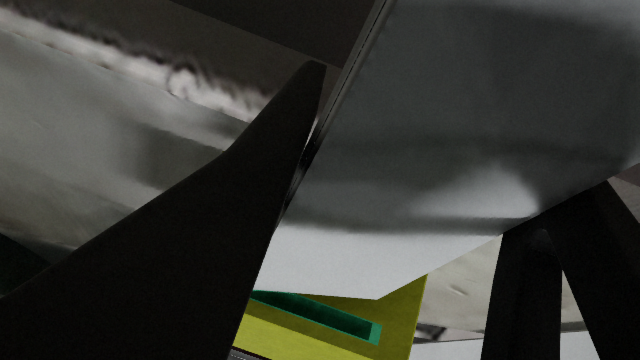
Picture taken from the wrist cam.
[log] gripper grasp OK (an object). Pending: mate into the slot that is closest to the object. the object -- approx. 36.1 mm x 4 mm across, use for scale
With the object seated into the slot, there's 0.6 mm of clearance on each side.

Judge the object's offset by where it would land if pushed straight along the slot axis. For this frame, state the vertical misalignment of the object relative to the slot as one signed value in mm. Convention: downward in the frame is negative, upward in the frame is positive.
+4 mm
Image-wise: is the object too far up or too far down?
Too far up
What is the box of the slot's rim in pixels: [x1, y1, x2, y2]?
[244, 278, 372, 340]
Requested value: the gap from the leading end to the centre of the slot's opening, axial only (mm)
11 mm
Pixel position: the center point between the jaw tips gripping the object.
(427, 123)
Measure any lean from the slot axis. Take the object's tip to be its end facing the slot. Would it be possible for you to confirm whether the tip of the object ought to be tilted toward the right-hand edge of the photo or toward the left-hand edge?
It ought to be tilted toward the left-hand edge.
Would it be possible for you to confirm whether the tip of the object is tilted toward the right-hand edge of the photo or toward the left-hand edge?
It is tilted toward the right-hand edge.
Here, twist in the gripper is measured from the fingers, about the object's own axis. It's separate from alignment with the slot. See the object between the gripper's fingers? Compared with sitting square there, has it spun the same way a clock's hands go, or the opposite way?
It has spun the opposite way to a clock's hands, by 13°.
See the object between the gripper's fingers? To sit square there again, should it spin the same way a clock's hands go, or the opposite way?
It should spin the same way as a clock's hands, by 13°.
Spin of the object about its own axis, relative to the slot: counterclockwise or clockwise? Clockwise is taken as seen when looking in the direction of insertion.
Counterclockwise
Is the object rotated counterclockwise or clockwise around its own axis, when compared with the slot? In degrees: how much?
Counterclockwise, 15°
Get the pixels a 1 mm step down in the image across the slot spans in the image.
3.5
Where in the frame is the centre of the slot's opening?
(309, 309)
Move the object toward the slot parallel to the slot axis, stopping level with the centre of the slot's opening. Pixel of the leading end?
(302, 296)
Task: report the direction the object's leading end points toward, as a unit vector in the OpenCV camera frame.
[-0.19, 0.30, 0.93]
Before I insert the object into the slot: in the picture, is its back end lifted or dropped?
Dropped
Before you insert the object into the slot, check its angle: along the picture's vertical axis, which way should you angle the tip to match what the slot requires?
Down
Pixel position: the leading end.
(312, 286)
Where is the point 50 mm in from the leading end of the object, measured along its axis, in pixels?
(356, 247)
